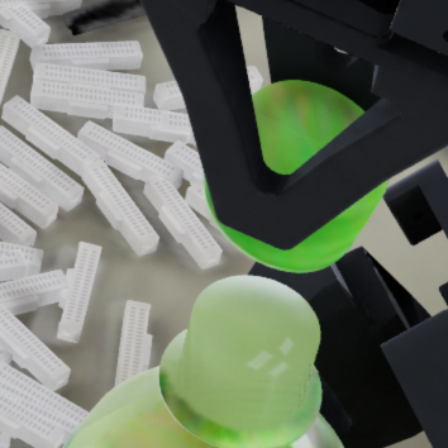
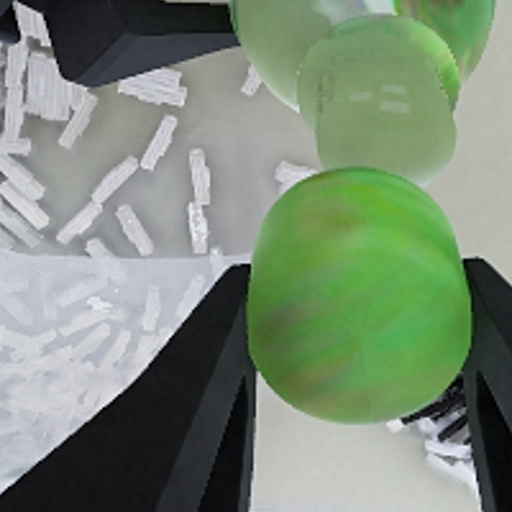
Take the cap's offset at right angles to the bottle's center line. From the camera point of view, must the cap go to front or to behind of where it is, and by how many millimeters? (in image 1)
To front, 7.2 mm

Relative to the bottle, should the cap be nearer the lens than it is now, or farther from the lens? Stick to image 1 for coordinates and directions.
Nearer

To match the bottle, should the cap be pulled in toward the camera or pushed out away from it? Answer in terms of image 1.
Pulled in

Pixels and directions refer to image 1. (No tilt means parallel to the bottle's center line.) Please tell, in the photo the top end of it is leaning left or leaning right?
right

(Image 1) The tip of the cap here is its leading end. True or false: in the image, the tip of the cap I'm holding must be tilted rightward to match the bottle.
True

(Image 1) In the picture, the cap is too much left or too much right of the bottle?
Too much left

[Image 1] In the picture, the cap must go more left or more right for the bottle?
More right
